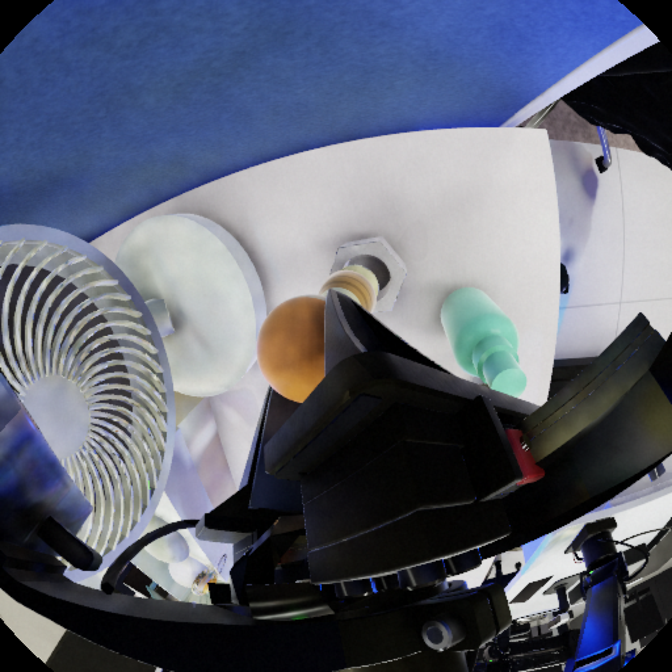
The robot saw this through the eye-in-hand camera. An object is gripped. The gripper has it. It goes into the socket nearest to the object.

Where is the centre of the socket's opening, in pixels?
(365, 279)
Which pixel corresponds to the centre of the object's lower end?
(355, 287)
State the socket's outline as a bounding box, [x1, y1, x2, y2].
[340, 254, 390, 303]
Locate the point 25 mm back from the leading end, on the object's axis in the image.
(346, 300)
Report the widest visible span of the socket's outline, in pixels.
51
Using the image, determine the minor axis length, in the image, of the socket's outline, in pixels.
49
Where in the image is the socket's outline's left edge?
(340, 278)
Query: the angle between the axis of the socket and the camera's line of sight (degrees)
14
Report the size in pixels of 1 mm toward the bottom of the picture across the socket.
1.4
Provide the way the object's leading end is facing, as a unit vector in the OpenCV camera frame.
[0.29, -0.45, 0.85]
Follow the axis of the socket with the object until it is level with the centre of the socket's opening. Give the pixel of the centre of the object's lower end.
(358, 282)
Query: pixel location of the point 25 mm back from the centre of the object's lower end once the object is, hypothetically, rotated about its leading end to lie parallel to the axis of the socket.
(350, 297)
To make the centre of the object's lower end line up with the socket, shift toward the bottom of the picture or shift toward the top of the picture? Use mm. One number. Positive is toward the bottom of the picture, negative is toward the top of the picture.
-3
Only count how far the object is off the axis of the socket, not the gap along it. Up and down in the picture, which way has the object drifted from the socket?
Down
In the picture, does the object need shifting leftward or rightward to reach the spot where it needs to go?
It needs shifting rightward.
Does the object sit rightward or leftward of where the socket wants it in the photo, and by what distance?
Leftward, 5 mm
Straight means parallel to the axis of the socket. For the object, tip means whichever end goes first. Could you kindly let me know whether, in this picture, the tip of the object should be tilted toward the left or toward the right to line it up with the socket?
The tip should be tilted toward the left.
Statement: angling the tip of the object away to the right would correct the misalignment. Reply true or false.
false
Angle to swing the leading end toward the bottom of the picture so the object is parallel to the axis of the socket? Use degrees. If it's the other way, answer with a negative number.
4
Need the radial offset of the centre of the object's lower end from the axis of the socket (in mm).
6
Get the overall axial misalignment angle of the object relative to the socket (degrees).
7
